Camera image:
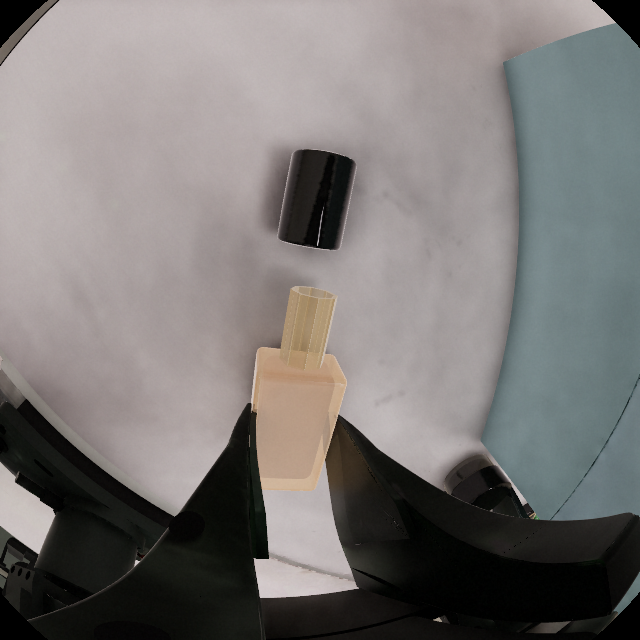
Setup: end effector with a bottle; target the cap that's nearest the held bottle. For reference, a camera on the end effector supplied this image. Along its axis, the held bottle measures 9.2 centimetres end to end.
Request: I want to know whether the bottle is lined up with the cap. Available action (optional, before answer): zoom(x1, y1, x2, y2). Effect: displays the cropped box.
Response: zoom(200, 210, 430, 440)
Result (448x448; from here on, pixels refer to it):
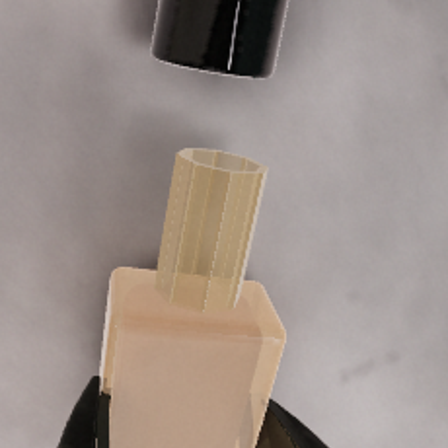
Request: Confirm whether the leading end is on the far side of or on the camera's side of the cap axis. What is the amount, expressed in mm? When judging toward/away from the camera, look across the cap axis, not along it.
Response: Hard to tell from this view: somewhere between 3 mm to the camera's side and 11 mm to the far side. A closer look or another angle would help.
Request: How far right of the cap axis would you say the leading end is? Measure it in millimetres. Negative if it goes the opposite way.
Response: 5
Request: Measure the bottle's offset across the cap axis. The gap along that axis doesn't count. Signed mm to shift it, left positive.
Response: 5 mm
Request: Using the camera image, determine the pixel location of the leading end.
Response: (223, 160)
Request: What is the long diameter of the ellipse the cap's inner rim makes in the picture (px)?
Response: 106 px
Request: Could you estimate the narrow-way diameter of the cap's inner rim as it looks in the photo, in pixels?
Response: 11 px
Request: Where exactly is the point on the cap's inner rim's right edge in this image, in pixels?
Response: (263, 76)
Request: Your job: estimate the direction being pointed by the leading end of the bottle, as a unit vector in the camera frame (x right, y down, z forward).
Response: [0.19, -0.93, -0.30]
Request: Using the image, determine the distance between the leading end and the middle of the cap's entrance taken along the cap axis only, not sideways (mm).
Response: 16 mm
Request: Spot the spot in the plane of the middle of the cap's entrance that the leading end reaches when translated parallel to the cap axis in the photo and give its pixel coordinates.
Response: (239, 72)
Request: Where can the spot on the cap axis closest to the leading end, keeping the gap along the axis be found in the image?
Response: (196, 154)
